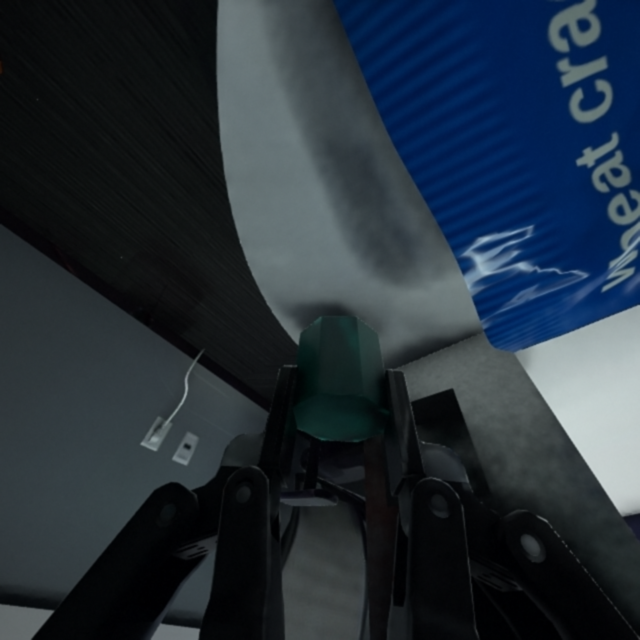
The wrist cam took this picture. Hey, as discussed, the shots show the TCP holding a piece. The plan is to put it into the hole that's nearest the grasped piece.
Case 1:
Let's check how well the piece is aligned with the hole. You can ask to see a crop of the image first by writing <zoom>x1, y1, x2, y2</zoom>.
<zoom>190, 250, 520, 580</zoom>
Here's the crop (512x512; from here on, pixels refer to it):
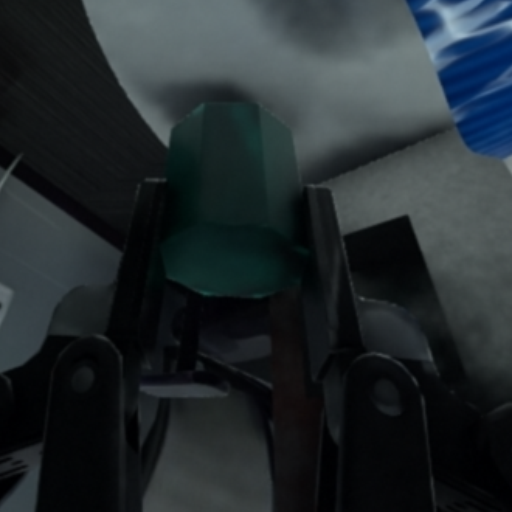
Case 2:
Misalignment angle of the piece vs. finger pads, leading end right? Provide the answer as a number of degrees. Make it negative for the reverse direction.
46
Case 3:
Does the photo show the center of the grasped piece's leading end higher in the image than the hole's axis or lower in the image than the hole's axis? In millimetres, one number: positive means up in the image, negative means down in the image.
1.0
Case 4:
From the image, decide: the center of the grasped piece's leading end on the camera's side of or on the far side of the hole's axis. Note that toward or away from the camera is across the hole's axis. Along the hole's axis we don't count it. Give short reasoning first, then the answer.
Leading end at (274, 224), hole at (359, 301)
Gap along the axis ≈ 24.2 mm
Pushed straight in, it lands at (317, 260)
Its miss has a component of 58.2 px away from the camera
Scale that way ≈ 2.99 px/mm
Offset = 58.2 / 2.99 = 19.5 mm
Answer: Far side
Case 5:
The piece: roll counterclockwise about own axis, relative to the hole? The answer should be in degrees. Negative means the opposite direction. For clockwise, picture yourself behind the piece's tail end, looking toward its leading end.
0
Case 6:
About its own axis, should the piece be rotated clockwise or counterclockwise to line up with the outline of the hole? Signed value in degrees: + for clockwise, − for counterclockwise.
0
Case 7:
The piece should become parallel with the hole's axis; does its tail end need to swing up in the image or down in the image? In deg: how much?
8° up
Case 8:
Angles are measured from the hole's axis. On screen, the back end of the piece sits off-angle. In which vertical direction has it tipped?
Down
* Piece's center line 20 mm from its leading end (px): (227, 196)
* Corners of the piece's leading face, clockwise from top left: (249, 183), (290, 159), (309, 281), (255, 301)
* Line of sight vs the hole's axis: 33°
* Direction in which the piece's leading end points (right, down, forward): [0.74, 0.52, 0.43]
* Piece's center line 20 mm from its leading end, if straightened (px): (233, 188)
